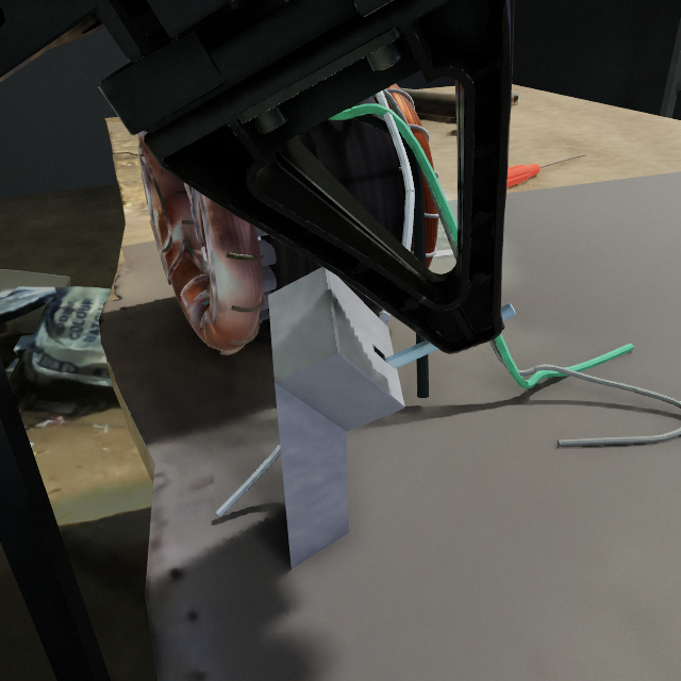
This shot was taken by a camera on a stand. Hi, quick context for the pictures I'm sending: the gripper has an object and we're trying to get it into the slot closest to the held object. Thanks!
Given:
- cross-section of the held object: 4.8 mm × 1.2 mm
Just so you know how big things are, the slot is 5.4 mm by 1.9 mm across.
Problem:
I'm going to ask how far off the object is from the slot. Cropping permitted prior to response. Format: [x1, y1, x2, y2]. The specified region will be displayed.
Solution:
[350, 300, 460, 410]
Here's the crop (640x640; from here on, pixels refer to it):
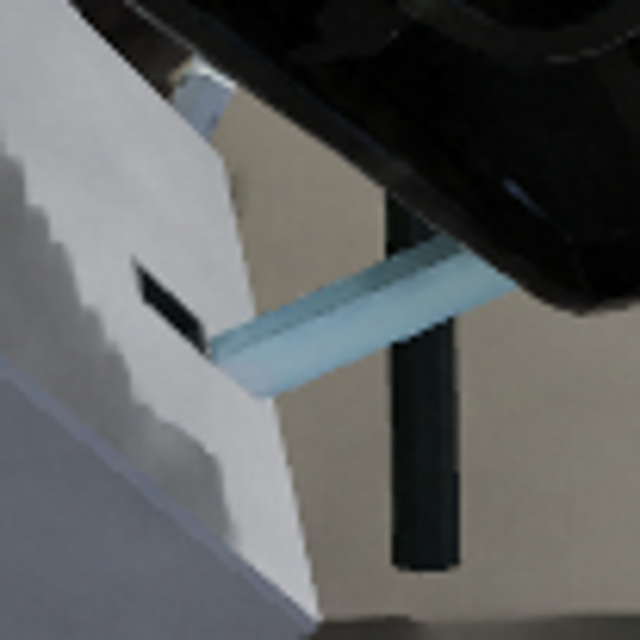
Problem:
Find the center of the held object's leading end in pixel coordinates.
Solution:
[230, 372]
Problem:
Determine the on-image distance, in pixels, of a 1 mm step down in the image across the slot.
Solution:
23.7
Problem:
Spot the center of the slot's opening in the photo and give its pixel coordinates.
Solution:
[172, 310]
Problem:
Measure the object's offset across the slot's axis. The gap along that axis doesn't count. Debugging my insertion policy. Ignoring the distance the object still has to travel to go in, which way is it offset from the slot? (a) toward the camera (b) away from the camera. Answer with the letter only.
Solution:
a
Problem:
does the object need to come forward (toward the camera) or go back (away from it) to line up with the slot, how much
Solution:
back, 4.4 mm
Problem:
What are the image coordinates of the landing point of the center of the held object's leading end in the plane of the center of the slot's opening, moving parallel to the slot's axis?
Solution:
[173, 397]
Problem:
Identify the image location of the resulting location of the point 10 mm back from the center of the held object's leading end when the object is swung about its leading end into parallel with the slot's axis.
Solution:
[449, 277]
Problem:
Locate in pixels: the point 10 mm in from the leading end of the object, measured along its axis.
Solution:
[448, 276]
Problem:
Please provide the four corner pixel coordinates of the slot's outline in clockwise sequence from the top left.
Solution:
[137, 264], [198, 320], [205, 356], [144, 300]
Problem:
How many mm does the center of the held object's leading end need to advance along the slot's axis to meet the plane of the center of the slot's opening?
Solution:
2.7 mm
